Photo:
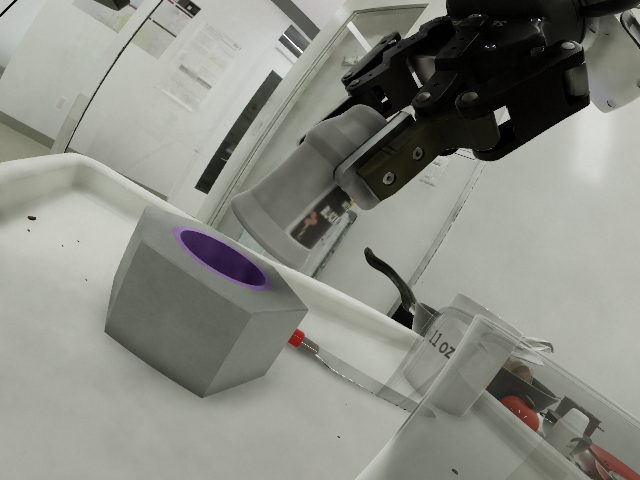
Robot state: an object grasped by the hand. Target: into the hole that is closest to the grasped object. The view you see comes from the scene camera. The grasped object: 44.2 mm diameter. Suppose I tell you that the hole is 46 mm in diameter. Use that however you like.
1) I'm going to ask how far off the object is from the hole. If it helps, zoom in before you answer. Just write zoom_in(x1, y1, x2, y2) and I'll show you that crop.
zoom_in(70, 0, 450, 380)
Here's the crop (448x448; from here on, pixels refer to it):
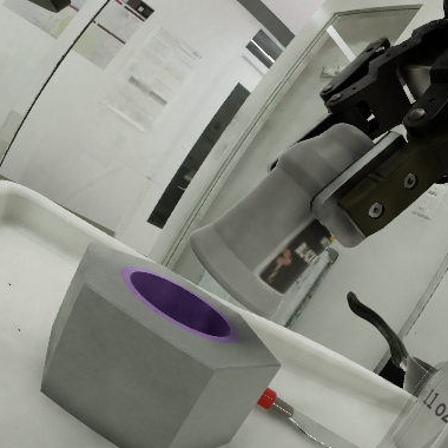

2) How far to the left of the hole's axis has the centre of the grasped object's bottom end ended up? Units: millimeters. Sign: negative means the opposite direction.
-11.4

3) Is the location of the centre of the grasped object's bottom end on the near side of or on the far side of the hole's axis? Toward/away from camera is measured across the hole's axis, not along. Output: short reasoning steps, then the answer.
Bottom at [231, 276], hole at [181, 302]
Gap along the axis ≈ 19.8 mm
Pushed straight in, it lands at [204, 319]
Its miss has a component of 2.4 px to the near side
Scale that way ≈ 0.69 px/mm
Offset = 2.4 / 0.69 = 3.5 mm
Answer: Near side

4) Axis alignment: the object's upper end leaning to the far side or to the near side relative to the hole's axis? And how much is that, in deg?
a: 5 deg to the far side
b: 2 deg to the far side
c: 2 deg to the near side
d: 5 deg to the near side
d

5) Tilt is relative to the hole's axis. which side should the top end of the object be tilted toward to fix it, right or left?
left

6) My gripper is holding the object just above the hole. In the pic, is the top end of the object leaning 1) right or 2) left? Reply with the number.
1

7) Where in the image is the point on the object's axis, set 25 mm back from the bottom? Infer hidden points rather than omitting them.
[278, 230]

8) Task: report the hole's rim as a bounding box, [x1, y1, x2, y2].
[130, 271, 230, 336]

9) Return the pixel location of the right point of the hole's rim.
[230, 332]

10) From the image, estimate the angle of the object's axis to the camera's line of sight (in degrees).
78

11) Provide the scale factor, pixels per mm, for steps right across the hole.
2.5

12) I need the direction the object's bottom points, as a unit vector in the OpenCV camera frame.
[-0.72, 0.69, 0.10]

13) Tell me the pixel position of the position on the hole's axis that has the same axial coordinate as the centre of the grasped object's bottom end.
[206, 260]
